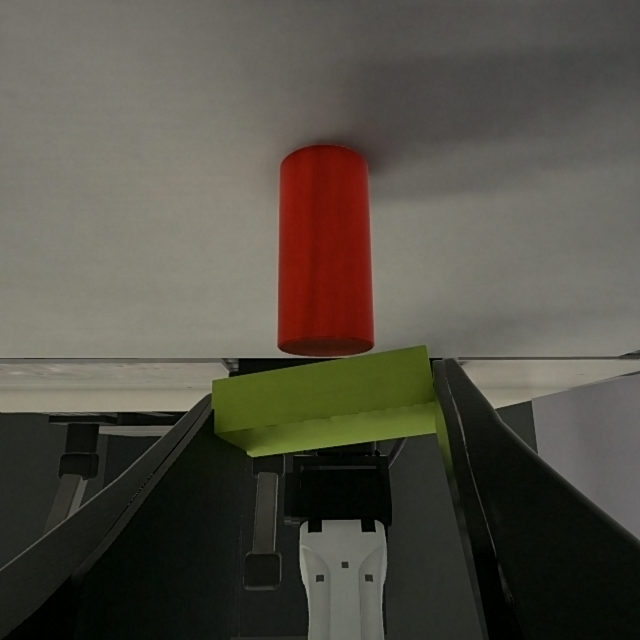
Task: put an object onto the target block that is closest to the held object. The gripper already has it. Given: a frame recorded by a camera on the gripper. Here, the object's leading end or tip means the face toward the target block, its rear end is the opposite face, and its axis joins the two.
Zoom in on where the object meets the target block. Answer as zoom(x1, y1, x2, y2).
zoom(120, 180, 490, 550)
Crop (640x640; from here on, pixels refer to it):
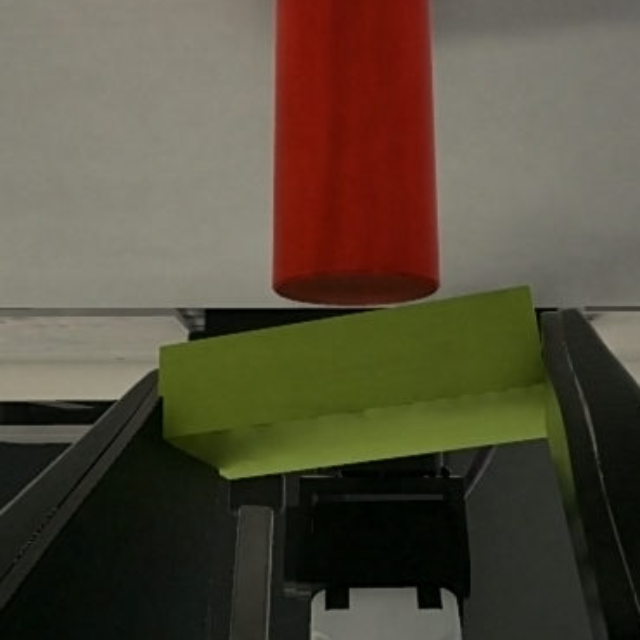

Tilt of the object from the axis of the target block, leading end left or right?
left

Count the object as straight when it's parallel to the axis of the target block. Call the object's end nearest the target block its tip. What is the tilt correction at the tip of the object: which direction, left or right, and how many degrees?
Right, 4°

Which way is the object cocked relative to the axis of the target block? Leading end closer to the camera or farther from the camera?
farther

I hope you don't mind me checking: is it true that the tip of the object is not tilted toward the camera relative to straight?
Yes
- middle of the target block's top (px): (356, 291)
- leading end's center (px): (359, 348)
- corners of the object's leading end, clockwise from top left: (158, 345), (529, 283), (541, 350), (227, 398)
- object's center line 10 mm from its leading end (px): (365, 416)
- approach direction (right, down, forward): [-0.01, -0.97, 0.25]
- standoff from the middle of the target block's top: 8.3 mm
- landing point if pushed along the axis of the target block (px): (358, 291)
